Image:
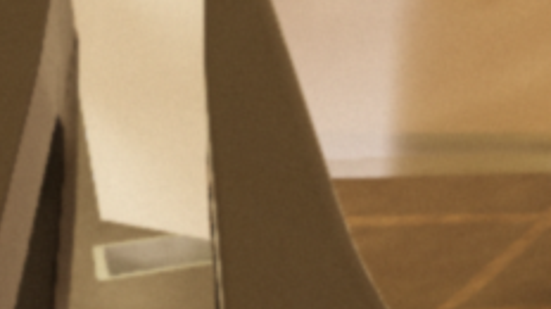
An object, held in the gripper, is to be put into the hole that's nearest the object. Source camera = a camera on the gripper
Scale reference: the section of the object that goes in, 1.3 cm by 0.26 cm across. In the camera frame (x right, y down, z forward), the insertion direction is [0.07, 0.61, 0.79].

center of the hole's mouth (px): (166, 252)
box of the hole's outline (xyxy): [102, 228, 230, 277]
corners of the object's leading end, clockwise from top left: (105, 199), (219, 220), (214, 242), (99, 220)
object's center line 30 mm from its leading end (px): (141, 66)
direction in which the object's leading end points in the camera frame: [0.08, 0.68, 0.73]
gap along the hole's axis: 2.5 mm
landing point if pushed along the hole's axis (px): (160, 229)
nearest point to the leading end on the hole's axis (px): (165, 244)
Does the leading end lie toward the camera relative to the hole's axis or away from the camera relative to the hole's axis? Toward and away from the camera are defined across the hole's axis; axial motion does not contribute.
away
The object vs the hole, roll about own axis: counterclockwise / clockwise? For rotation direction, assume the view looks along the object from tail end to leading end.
clockwise
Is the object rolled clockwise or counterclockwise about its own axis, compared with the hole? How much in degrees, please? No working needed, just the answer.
clockwise, 21°
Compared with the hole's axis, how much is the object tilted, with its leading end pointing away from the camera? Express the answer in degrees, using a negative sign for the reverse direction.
-5
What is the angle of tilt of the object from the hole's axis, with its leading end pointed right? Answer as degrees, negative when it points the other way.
0
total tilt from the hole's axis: 5°
